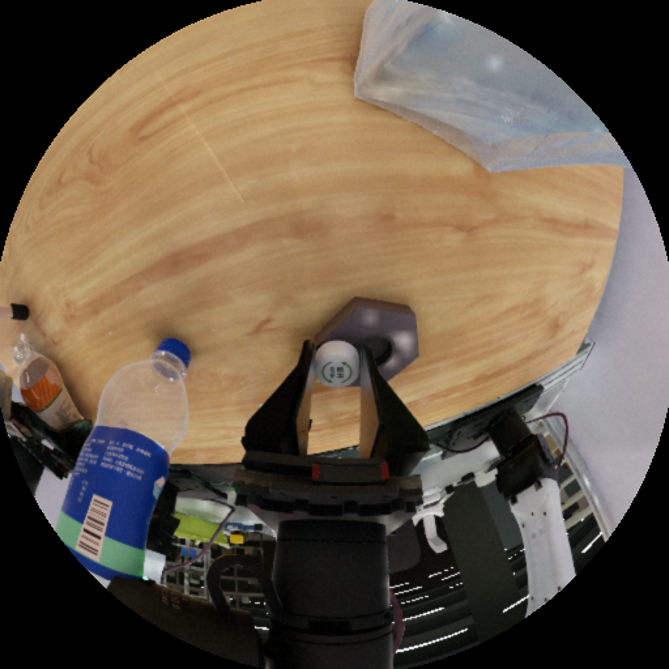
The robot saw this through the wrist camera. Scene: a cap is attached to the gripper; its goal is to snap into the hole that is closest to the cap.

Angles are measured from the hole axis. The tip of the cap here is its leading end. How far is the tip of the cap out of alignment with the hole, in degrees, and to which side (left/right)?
8.2 degrees, right
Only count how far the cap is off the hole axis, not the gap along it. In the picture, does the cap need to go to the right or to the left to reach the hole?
It needs to go to the right.
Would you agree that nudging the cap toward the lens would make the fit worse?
Yes
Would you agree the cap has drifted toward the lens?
Yes
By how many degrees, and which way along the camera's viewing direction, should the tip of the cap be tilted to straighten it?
6.0° toward the camera
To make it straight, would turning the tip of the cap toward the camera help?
Yes
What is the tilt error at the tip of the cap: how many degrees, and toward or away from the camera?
6.0° away from the camera
